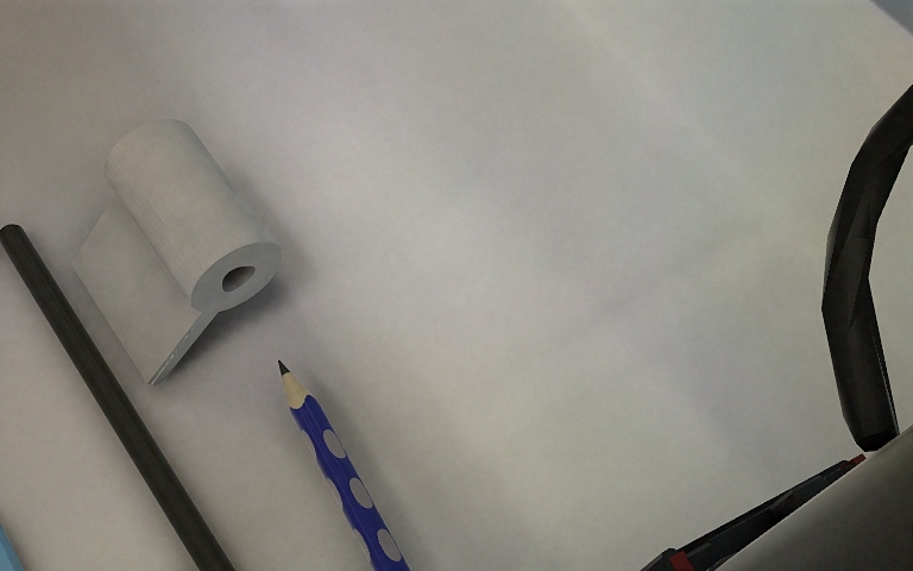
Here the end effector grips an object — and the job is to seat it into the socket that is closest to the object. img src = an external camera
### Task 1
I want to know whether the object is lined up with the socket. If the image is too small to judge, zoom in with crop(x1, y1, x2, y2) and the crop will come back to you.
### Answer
crop(150, 240, 440, 530)
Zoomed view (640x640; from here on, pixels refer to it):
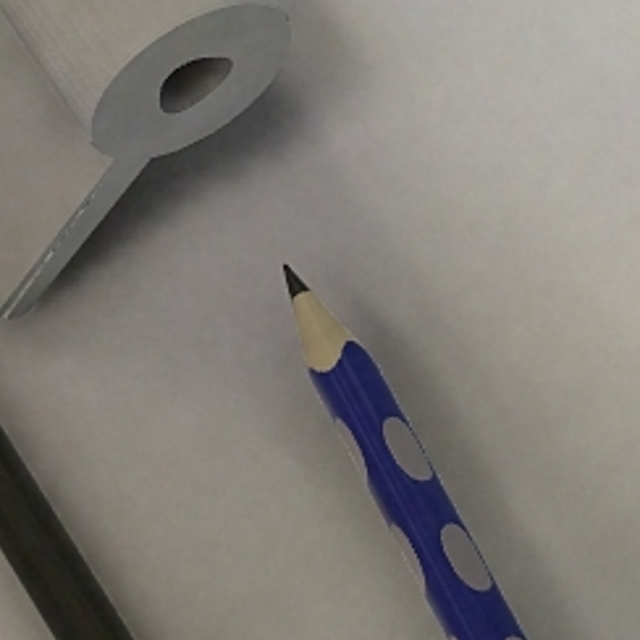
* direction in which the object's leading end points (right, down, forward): [-0.50, -0.74, 0.45]
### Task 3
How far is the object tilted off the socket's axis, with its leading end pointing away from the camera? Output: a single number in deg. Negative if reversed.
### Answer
5
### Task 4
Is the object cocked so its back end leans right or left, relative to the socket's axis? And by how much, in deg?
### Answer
left, 6°
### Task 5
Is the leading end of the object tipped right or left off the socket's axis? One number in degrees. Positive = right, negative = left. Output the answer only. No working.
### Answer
6
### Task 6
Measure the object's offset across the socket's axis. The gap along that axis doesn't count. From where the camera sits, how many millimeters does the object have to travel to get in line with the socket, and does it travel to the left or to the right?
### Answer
3.4 mm, to the right
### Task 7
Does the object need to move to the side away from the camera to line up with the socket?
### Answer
No
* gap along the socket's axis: 21.4 mm
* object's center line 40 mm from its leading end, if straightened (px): (482, 546)
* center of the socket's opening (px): (193, 83)
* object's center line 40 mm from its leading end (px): (443, 561)
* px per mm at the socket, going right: 8.9
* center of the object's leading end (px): (284, 264)
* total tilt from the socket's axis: 8°
